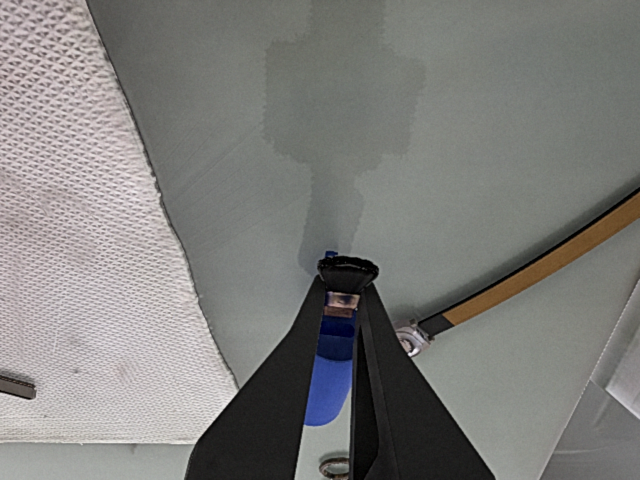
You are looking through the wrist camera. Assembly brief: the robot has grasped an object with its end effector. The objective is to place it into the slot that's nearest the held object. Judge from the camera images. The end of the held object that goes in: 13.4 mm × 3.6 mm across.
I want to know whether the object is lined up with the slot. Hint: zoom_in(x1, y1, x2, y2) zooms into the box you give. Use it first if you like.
zoom_in(220, 200, 430, 410)
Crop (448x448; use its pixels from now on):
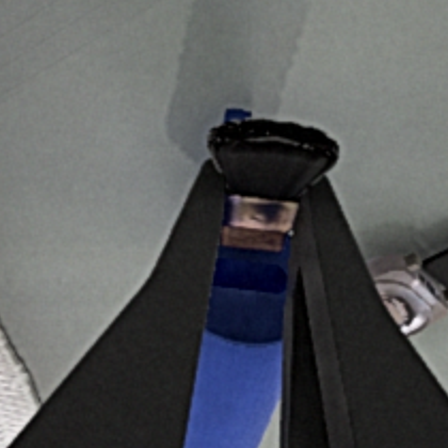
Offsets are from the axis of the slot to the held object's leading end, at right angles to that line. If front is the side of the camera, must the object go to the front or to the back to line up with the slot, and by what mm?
To the front, 4.8 mm.
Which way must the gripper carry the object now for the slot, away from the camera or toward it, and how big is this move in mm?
Toward the camera, 4.8 mm.
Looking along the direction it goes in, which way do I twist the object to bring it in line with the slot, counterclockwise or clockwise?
Twist it 3.4° counterclockwise.
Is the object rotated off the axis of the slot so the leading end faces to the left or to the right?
Right
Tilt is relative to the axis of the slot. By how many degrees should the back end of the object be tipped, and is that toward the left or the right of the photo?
2.2°, toward the right.
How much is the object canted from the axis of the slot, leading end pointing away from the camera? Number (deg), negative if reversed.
18.7
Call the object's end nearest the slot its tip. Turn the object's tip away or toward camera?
toward
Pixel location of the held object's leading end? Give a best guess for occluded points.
[251, 242]
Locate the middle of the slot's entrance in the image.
[243, 274]
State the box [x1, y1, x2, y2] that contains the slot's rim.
[198, 257, 288, 293]
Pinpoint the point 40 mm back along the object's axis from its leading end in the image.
[276, 132]
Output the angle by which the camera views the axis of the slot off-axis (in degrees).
40.0 degrees
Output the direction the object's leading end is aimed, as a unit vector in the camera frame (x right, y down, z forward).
[-0.06, 0.53, 0.85]
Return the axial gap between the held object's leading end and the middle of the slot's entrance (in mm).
3.3 mm
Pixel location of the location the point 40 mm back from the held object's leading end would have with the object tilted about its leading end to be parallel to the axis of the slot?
[308, 73]
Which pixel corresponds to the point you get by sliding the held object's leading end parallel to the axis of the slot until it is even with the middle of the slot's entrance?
[247, 254]
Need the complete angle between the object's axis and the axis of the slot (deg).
18.8 degrees
